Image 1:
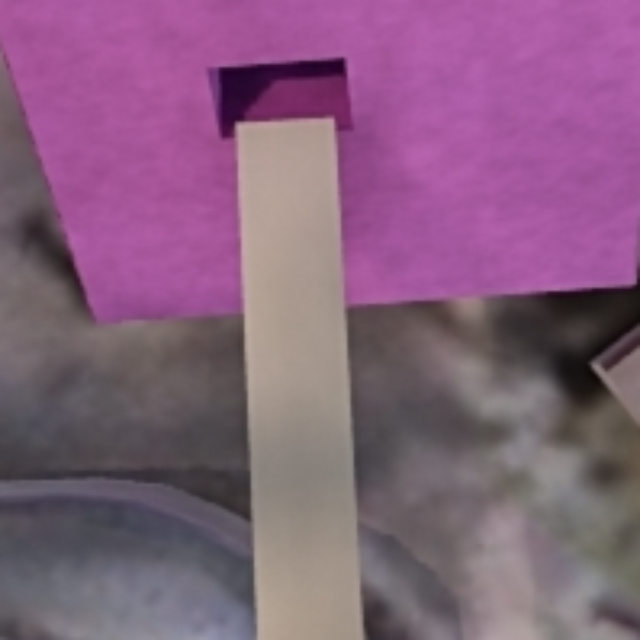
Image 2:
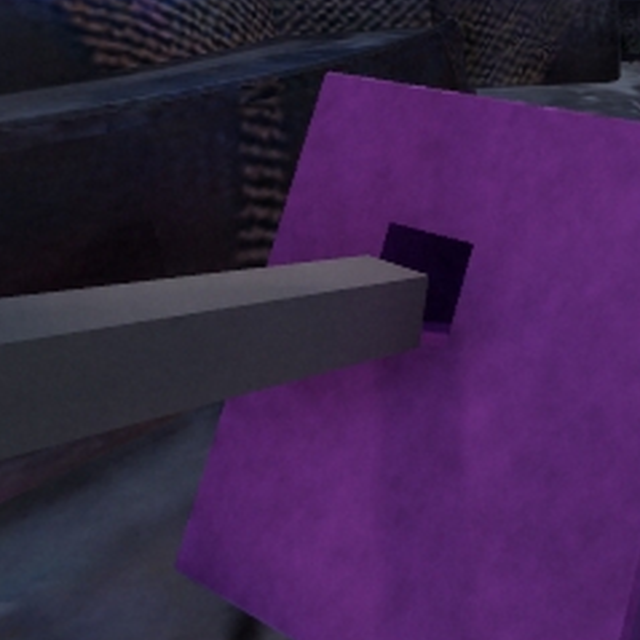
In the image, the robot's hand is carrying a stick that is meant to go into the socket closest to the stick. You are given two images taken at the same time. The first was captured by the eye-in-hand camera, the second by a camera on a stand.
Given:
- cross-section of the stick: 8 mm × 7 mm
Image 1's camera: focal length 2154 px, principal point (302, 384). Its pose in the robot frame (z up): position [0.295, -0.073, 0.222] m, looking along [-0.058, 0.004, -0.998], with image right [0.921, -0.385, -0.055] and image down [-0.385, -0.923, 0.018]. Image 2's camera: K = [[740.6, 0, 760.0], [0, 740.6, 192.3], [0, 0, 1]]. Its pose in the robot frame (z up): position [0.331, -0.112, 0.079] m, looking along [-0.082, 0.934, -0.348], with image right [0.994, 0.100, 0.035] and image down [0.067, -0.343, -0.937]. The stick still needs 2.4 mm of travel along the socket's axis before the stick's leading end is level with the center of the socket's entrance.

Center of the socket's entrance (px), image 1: (281, 99)
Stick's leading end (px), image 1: (287, 136)
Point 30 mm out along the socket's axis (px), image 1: (293, 423)
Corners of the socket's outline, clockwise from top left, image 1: (206, 68), (345, 57), (353, 129), (220, 139)
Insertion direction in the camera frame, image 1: [-0.03, -0.88, 0.47]
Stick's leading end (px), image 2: (393, 300)
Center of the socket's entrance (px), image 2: (416, 283)
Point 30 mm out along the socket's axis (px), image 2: (38, 248)
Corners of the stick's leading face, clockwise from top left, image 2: (368, 255), (428, 275), (419, 347), (359, 324)
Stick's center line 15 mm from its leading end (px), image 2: (227, 332)
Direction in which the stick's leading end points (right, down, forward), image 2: [0.39, -0.03, 0.92]
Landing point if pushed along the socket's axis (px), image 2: (413, 301)
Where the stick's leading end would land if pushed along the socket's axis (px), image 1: (286, 112)
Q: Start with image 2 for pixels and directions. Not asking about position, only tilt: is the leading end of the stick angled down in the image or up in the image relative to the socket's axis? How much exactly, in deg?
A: 12.1 deg up
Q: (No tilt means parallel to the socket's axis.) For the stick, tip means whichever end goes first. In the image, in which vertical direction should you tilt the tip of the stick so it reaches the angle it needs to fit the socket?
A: Down
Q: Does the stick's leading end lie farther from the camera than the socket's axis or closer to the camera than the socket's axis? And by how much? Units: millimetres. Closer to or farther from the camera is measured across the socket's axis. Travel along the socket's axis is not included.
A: 0.1 mm farther
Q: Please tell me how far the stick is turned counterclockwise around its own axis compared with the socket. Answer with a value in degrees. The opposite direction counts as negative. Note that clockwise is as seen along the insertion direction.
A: -1.8
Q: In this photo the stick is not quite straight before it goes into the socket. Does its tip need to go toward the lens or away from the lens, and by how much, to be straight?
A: Away from the lens, 2.3°
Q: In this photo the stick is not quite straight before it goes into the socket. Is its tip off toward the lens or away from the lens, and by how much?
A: Toward the lens, 2.3°
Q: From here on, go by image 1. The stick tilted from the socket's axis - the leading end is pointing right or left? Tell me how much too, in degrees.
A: 0.6 deg left
